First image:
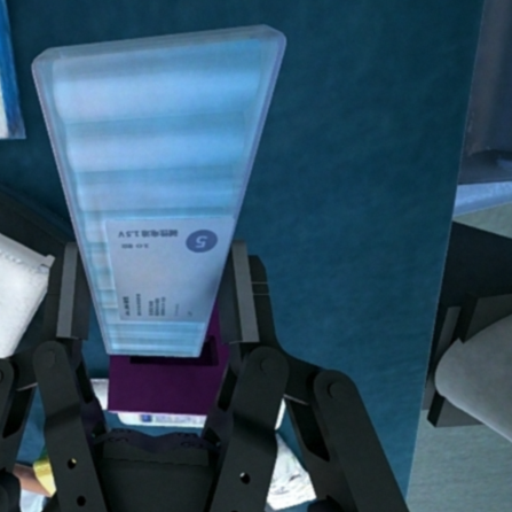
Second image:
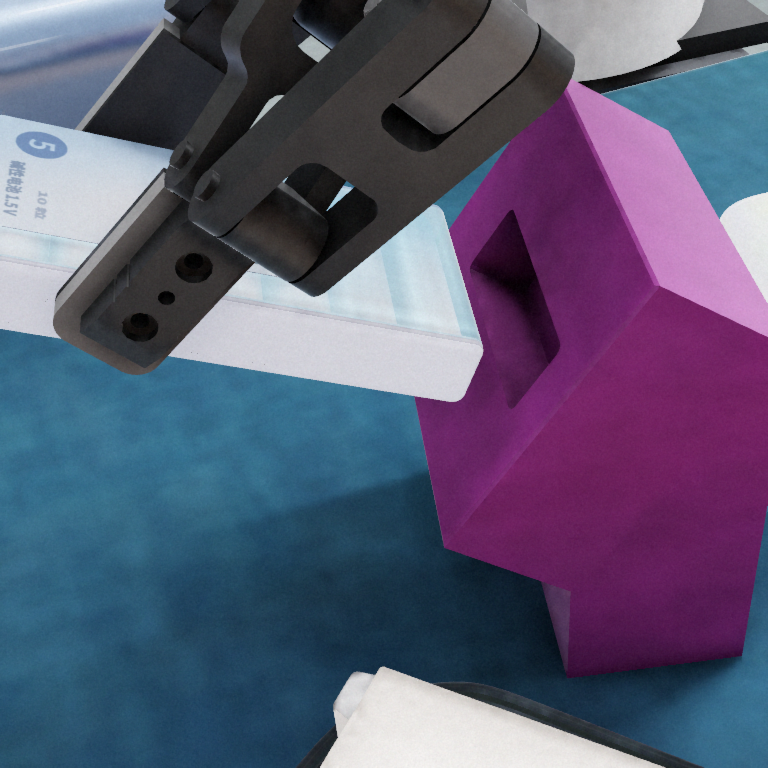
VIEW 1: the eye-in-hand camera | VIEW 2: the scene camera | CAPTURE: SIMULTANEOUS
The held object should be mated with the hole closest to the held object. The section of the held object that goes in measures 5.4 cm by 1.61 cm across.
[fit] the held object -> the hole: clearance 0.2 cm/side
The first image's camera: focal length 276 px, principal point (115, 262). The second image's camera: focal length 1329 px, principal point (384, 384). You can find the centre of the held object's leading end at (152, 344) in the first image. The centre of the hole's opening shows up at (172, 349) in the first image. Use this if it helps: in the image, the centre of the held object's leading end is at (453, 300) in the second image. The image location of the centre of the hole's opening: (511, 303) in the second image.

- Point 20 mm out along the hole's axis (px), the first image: (175, 341)
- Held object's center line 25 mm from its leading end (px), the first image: (152, 323)
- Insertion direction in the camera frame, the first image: [0.09, 0.50, 0.86]
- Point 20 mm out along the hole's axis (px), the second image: (439, 272)
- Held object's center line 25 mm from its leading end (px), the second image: (345, 279)
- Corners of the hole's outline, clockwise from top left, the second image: (512, 206), (562, 348), (510, 413), (468, 266)
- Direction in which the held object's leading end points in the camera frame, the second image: [0.94, 0.16, 0.29]
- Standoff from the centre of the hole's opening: 20 mm
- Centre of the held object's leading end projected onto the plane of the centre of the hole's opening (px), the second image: (527, 332)
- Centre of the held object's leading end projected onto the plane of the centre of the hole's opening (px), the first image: (151, 351)
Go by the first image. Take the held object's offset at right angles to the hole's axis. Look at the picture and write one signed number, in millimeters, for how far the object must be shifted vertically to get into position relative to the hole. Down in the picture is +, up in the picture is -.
-1 mm
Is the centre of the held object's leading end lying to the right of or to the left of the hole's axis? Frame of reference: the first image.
Left
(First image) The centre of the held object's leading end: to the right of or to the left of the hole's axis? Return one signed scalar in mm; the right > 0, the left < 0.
-14
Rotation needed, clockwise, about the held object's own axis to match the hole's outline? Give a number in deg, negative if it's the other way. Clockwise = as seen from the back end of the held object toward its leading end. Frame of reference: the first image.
-0.6
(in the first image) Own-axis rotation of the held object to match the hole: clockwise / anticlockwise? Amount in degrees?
0.6° anticlockwise
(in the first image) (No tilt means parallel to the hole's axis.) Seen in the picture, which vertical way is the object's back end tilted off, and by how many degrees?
Up, 12.5°
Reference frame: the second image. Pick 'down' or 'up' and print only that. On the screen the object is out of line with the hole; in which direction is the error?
down
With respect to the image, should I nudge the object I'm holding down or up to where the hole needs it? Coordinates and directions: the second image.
up
